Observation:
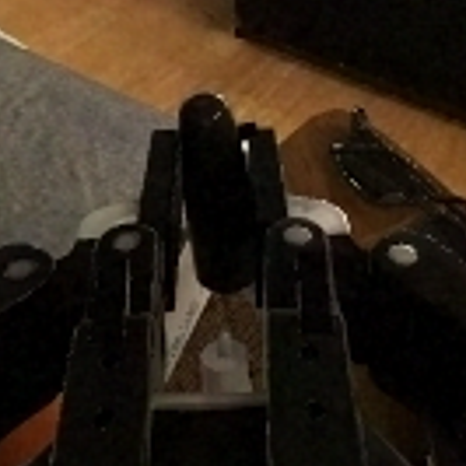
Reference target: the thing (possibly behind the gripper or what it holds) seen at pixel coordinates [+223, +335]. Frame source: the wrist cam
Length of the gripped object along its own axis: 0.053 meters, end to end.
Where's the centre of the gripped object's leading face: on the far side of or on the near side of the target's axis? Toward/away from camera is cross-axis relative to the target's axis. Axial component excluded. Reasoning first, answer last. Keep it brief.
Bottom at [229, 265], target at [223, 335]
Gap along the axis ≈ 40.1 mm
Pushed straight on, it lands at [227, 359]
Its miss has a component of 24.6 px to the near side
Scale that way ≈ 3.14 px/mm
Offset = 24.6 / 3.14 = 7.8 mm
So: Near side
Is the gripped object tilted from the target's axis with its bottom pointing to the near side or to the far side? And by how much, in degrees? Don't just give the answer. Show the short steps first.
If it were straight, the gripped object would be seen about 40° from end-on
It's seen about 45° from end-on
Its rear end leans 45 - 40 = 5° to the far side, so its bottom points to the near side
So: Near side, 5 degrees
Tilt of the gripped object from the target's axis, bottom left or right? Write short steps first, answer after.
Bottom at [229, 265]
50 mm back along its center line: [203, 108]
If it were straight, that would be at [232, 117]
The difference has a component of 28.7 px left
At about 4.27 px/mm, that's 28.7 / 4.27 = 6.7 mm
Its rear end leans asin(6.7 / 50) = 8° that way, so its bottom points right
So: Right
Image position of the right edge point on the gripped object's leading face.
[264, 262]
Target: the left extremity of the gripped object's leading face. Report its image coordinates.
[194, 269]
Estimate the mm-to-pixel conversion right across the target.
3.3
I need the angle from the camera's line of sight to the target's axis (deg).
35 degrees
